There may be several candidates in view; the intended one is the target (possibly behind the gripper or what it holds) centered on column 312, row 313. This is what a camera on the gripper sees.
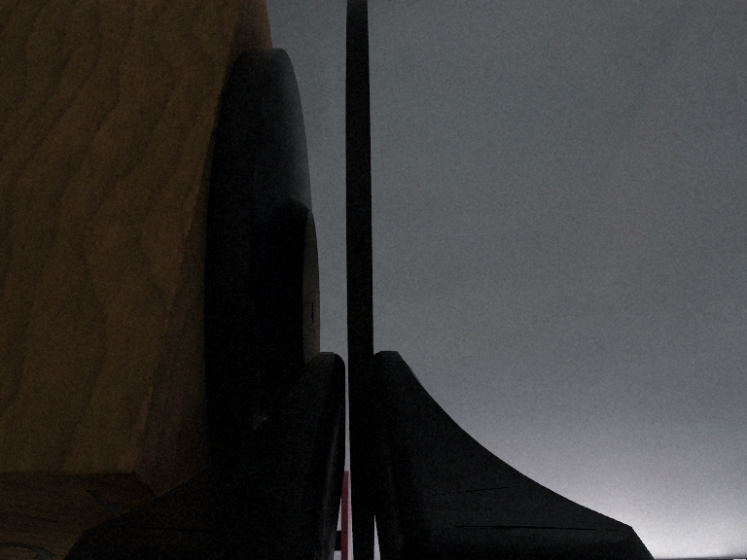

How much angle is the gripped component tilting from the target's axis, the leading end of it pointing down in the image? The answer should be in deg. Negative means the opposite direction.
0
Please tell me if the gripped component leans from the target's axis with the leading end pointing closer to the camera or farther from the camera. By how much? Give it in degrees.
0 deg
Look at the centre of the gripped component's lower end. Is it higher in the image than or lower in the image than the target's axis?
higher
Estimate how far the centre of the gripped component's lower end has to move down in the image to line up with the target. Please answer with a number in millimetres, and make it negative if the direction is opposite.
+8
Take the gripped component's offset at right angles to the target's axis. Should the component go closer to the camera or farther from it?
Farther
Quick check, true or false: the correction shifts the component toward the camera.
False
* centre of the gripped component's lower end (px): [354, 283]
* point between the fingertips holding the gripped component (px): [359, 390]
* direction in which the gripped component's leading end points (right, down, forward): [-1.00, 0.01, -0.02]
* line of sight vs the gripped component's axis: 89 deg
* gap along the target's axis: 13 mm
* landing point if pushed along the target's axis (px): [308, 284]
